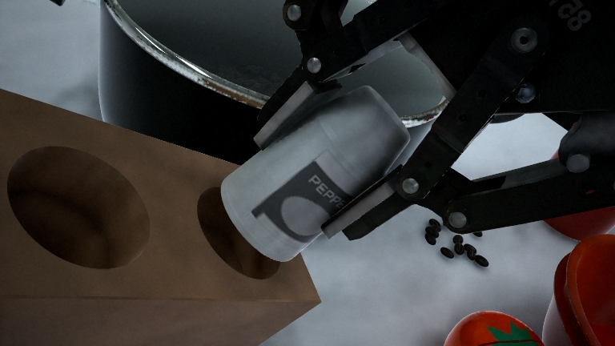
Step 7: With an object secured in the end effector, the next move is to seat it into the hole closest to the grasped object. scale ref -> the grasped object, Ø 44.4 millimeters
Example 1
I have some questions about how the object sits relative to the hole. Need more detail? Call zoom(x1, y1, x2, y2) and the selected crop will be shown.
zoom(140, 0, 480, 340)
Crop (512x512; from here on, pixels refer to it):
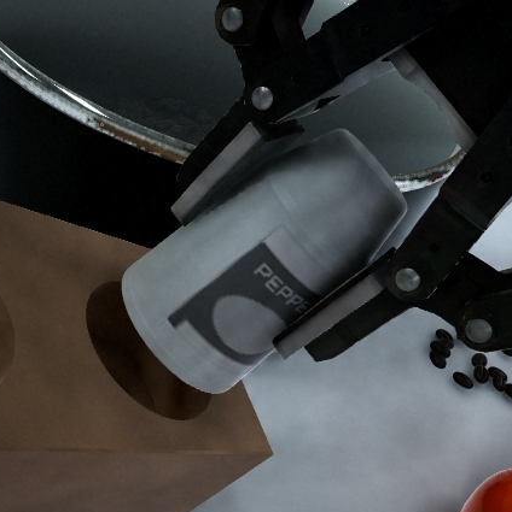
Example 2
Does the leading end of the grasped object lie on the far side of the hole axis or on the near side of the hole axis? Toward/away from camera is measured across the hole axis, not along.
far side
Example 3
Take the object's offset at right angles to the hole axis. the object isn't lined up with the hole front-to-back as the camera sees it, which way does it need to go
forward, toward the camera
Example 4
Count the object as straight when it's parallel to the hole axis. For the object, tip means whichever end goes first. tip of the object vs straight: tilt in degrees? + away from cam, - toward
-5°
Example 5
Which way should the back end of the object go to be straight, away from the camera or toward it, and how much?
Toward the camera, 5 degrees.
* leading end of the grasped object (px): (179, 327)
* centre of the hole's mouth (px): (152, 347)
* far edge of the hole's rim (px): (183, 321)
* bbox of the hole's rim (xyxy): [85, 281, 212, 420]
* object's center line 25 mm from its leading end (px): (244, 274)
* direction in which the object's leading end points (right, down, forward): [-0.73, 0.61, 0.31]
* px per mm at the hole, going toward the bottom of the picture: 3.5
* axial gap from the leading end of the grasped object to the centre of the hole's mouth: 9.6 mm
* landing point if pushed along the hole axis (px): (157, 346)
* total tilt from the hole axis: 5 degrees
